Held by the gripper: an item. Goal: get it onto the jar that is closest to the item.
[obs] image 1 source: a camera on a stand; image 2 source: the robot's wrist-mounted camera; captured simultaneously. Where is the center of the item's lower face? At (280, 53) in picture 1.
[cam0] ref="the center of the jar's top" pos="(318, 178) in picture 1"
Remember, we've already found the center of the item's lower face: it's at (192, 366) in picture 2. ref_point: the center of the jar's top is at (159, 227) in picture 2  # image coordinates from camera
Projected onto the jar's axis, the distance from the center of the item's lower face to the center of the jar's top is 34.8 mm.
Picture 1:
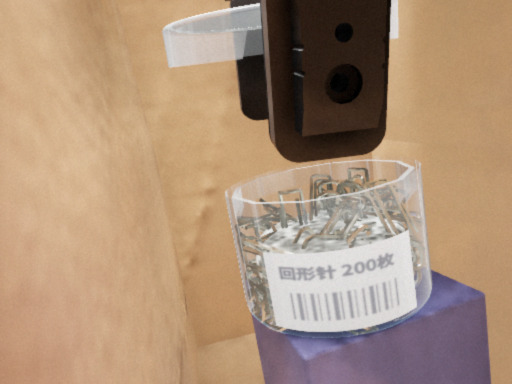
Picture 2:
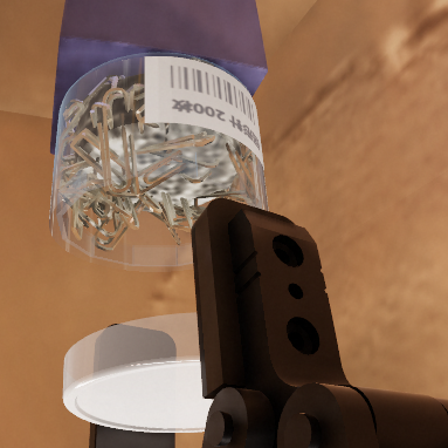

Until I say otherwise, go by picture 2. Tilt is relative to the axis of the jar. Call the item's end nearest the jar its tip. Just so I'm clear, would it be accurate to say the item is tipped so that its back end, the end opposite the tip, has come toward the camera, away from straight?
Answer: Yes
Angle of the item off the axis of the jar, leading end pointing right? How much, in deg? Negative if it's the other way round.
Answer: -1
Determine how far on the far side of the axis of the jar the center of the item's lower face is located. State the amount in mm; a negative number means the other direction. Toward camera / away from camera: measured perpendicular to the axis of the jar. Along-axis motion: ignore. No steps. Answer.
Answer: -0.3
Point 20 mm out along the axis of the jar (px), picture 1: (308, 107)
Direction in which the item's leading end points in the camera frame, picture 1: [0.12, 0.94, 0.31]
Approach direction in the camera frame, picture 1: [0.17, 0.96, 0.20]
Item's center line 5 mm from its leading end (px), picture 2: (193, 387)
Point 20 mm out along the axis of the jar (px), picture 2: (160, 304)
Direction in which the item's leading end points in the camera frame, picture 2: [-0.04, -0.90, 0.43]
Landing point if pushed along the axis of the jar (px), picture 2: (187, 226)
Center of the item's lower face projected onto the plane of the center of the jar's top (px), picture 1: (300, 184)
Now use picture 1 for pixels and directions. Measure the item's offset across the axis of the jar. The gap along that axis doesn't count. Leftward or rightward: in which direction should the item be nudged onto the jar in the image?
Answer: Rightward
